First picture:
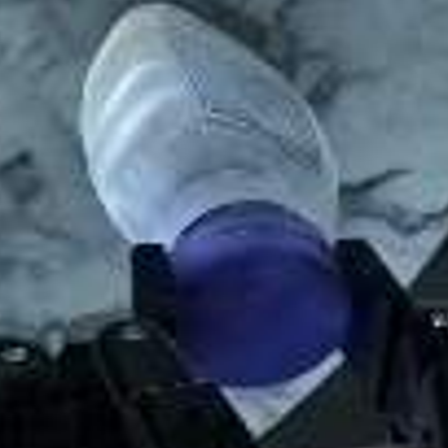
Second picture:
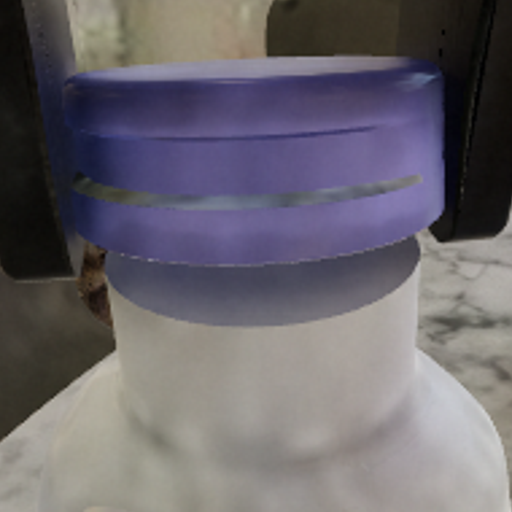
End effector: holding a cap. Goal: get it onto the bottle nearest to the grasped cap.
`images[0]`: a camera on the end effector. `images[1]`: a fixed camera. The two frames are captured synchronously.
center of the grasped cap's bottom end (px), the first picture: [248, 281]
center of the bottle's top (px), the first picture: [245, 270]
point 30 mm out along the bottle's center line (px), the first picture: [270, 356]
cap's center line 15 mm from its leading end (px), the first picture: [259, 330]
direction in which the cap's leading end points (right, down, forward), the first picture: [-0.04, -0.56, 0.83]
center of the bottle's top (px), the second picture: [262, 243]
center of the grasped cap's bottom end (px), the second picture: [260, 207]
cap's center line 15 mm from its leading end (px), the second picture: [252, 67]
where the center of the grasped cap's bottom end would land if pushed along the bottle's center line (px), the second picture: [262, 243]
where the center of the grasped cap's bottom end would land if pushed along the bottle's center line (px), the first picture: [245, 270]

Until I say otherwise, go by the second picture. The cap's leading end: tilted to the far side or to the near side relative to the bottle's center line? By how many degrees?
near side, 8 deg

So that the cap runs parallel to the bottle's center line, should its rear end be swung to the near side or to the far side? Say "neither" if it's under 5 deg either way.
near side
